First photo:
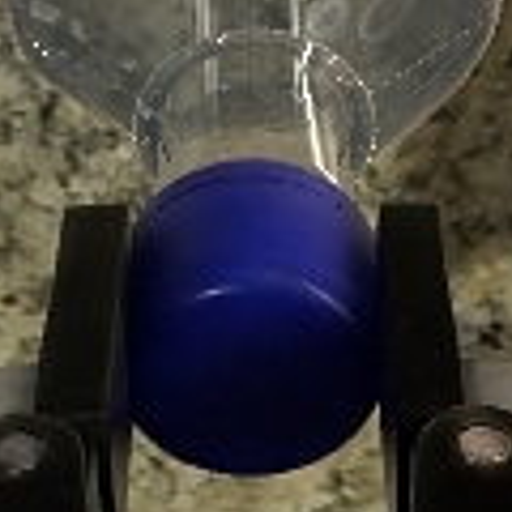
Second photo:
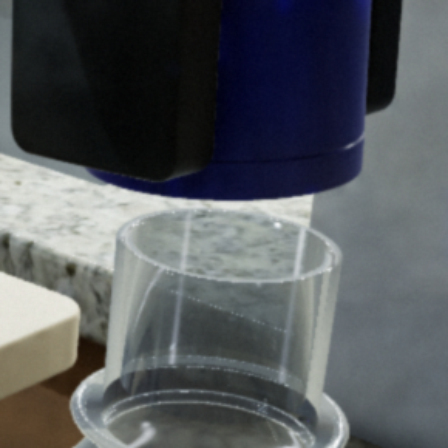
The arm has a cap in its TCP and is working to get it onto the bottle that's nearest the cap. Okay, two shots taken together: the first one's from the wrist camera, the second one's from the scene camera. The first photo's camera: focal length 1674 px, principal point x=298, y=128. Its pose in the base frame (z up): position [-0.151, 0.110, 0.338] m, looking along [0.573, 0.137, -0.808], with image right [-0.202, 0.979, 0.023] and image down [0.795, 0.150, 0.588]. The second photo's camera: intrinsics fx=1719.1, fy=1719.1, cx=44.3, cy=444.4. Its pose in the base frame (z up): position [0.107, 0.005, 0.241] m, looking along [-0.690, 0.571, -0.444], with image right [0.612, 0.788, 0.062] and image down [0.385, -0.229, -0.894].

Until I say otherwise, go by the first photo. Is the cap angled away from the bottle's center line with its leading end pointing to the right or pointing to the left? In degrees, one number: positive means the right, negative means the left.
0.3
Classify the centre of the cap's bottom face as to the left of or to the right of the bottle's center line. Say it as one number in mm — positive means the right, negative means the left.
0
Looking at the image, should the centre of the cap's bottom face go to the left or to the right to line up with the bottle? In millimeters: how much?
0 mm
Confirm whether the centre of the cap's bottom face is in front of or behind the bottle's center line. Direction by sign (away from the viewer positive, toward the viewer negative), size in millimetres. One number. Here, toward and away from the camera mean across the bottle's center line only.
-2
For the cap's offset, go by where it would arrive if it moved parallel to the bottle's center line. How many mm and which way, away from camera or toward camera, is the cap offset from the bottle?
2 mm toward the camera.
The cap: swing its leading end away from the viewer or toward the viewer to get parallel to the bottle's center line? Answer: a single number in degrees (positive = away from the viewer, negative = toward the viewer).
-4.7
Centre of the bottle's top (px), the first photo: x=255, y=231
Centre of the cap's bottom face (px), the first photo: x=251, y=266
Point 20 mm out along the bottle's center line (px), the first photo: x=255, y=342
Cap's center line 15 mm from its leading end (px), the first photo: x=250, y=345
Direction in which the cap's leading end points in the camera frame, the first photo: [-0.02, -0.52, 0.85]
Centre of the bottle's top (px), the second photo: x=228, y=244
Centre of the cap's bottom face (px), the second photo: x=221, y=164
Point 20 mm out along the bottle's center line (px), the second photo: x=249, y=67
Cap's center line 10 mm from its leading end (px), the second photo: x=224, y=73
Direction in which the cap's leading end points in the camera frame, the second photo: [0.00, 0.92, 0.40]
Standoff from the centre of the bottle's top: 9 mm
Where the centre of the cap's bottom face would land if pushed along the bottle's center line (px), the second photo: x=212, y=241
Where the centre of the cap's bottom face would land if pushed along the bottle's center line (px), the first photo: x=251, y=219
